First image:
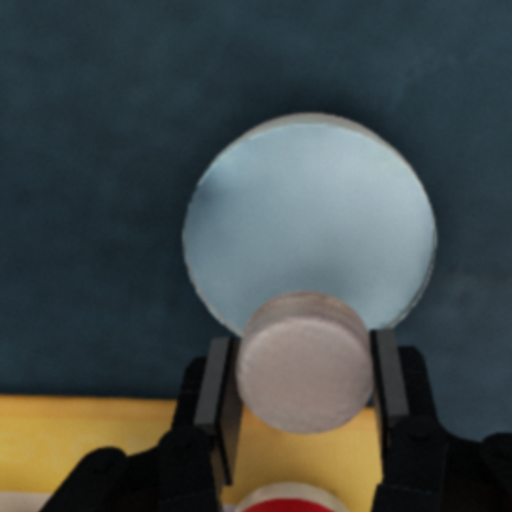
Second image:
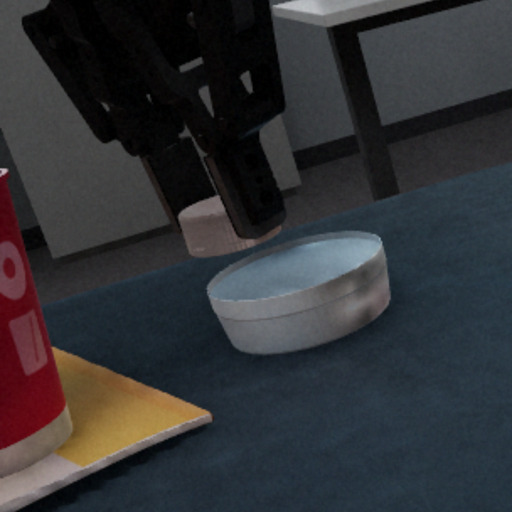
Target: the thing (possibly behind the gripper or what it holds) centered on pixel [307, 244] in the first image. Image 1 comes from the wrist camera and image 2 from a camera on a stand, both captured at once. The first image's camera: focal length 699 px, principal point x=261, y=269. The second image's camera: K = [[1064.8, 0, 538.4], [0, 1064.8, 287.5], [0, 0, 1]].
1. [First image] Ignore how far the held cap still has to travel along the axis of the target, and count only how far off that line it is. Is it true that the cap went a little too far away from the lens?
Yes
